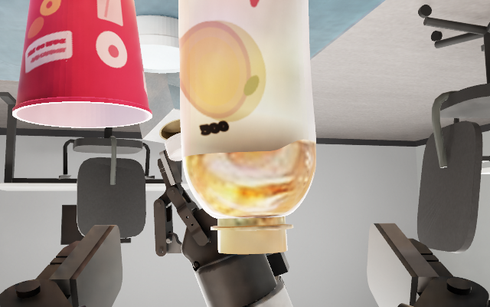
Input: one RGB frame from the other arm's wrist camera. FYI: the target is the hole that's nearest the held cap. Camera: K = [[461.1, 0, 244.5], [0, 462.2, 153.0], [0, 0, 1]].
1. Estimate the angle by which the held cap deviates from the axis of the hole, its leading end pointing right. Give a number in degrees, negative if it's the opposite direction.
-3
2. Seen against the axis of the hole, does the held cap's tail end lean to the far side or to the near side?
Far side
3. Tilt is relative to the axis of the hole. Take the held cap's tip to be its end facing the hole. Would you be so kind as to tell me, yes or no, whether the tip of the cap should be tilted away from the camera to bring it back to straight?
Yes
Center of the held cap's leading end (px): (182, 139)
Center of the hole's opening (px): (179, 130)
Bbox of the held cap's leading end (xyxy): [164, 130, 199, 147]
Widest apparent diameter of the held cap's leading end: 37 px
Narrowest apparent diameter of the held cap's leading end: 13 px
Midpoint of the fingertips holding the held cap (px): (185, 148)
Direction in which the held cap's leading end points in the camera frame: [-0.33, -0.90, 0.29]
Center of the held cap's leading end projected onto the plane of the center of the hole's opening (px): (180, 131)
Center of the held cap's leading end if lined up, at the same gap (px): (181, 138)
